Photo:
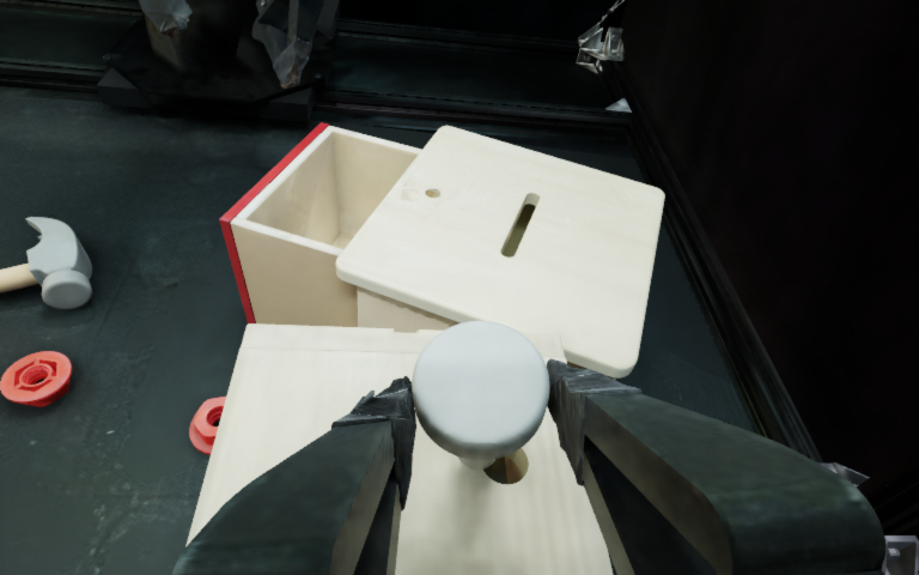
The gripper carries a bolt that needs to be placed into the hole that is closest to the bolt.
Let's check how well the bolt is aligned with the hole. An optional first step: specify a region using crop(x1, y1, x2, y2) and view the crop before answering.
crop(370, 290, 580, 500)
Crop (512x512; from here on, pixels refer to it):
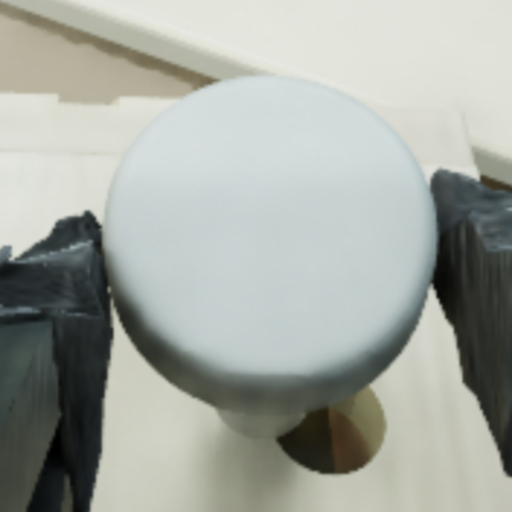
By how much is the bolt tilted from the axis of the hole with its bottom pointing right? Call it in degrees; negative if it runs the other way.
+3
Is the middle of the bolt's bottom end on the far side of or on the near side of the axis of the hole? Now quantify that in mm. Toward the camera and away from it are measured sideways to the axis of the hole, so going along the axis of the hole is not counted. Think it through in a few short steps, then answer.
Bottom at [261, 387], hole at [328, 418]
Gap along the axis ≈ 10.2 mm
Pushed straight in, it lands at [251, 423]
Its miss has a component of 32.0 px to the near side
Scale that way ≈ 6.6 px/mm
Offset = 32.0 / 6.6 = 4.8 mm
So: 4.8 mm to the near side
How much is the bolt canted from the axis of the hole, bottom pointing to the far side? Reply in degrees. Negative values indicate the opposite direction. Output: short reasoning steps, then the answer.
Bottom at [261, 387]
50 mm back along its center line: [269, 238]
If it were straight, that would be at [325, 161]
The difference has a component of 84.3 px to the near side
At about 7.76 px/mm, that's 84.3 / 7.76 = 10.9 mm
Its top leans asin(10.9 / 50) = 13° that way, so its bottom points to the far side
So: +13
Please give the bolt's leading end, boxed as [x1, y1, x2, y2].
[209, 337, 313, 440]
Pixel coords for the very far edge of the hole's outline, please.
[343, 368]
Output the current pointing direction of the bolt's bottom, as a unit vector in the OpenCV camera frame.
[0.01, 0.54, 0.84]
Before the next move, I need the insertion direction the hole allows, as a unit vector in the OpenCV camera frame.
[-0.11, 0.69, 0.72]
